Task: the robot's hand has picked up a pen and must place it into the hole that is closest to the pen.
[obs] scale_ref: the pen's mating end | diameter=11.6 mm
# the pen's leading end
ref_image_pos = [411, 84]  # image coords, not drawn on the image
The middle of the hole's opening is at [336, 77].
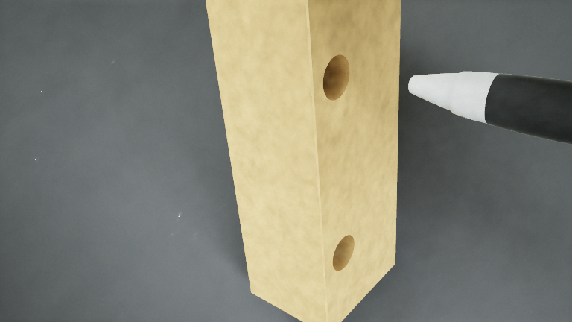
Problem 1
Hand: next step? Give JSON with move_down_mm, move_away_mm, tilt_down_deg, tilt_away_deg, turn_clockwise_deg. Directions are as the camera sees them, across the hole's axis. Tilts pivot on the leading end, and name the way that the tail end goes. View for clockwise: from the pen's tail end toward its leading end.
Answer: {"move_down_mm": 2.1, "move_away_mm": 8.9, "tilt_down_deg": 1, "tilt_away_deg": -1, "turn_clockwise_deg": 0}
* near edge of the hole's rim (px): [323, 75]
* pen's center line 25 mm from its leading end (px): [526, 104]
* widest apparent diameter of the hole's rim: 47 px
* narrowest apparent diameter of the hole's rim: 25 px
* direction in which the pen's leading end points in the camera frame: [-0.78, -0.25, 0.58]
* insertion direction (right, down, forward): [-0.76, -0.26, 0.59]
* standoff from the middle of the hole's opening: 26.0 mm
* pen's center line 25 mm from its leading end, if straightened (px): [525, 106]
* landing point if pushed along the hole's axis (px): [319, 65]
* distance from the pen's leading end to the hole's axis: 9.2 mm
